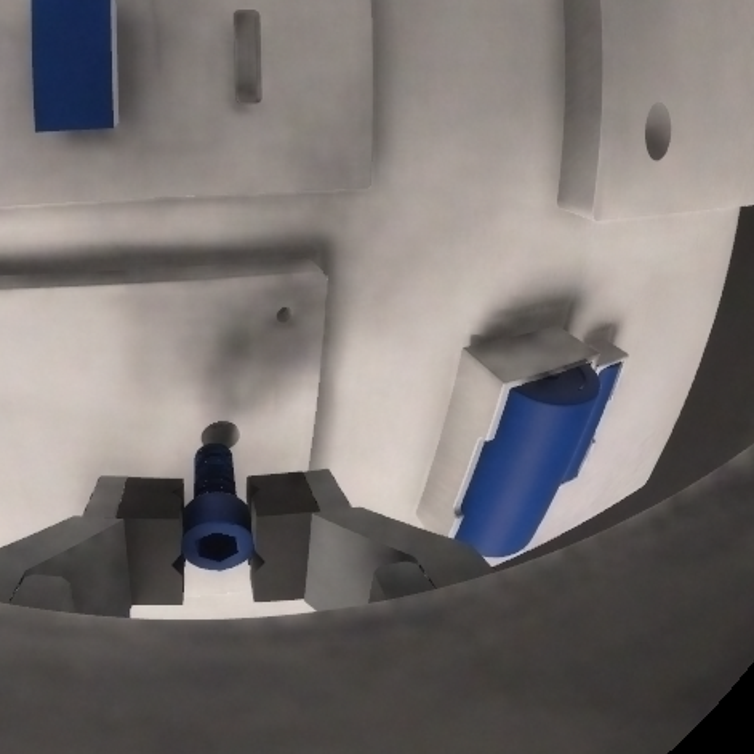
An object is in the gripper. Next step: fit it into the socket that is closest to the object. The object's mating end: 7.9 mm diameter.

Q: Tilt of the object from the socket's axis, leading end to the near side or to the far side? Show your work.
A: If it were straight, the object would be seen about 43° from end-on
It's seen about 34° from end-on
Its back end leans 43 - 34 = 9° to the near side, so its leading end points to the far side
Final answer: Far side

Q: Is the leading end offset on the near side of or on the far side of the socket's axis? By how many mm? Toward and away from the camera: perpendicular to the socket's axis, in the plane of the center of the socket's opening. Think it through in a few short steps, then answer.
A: Leading end at (213, 456), socket at (220, 436)
Gap along the axis ≈ 9.2 mm
Pushed straight in, it lands at (207, 430)
Its miss has a component of 9.0 px to the near side
Scale that way ≈ 3.28 px/mm
Offset = 9.0 / 3.28 = 2.7 mm
Final answer: Near side, 2.7 mm

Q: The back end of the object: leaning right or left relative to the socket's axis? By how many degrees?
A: Left, 5°

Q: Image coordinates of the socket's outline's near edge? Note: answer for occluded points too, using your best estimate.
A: (217, 422)

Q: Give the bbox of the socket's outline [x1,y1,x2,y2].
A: [201, 421, 239, 450]

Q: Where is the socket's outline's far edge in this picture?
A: (223, 450)

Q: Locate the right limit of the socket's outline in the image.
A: (239, 432)

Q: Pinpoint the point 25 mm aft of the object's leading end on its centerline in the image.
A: (216, 536)

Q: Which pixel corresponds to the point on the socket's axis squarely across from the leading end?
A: (227, 463)
